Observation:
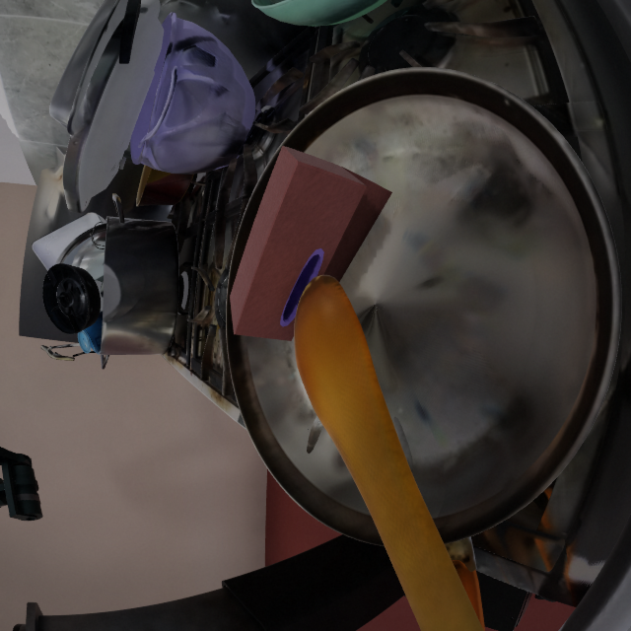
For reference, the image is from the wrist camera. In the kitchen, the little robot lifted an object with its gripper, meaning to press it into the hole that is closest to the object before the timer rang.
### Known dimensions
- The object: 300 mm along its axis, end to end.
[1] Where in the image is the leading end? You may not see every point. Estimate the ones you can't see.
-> [303, 297]
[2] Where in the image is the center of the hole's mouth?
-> [300, 290]
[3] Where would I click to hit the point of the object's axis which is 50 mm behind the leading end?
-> [332, 364]
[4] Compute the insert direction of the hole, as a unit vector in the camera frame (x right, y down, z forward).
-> [-0.26, -0.64, 0.72]
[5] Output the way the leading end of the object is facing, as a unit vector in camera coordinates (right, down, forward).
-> [-0.25, -0.54, 0.81]
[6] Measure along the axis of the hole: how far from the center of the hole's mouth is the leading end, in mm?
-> 3.2 mm
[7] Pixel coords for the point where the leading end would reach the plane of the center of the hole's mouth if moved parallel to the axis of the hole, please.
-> [301, 293]
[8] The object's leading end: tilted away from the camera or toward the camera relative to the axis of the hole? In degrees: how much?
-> away, 8°
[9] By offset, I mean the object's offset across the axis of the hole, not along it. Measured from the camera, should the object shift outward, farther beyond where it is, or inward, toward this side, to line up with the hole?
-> Inward
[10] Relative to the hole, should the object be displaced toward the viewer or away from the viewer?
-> Toward the viewer
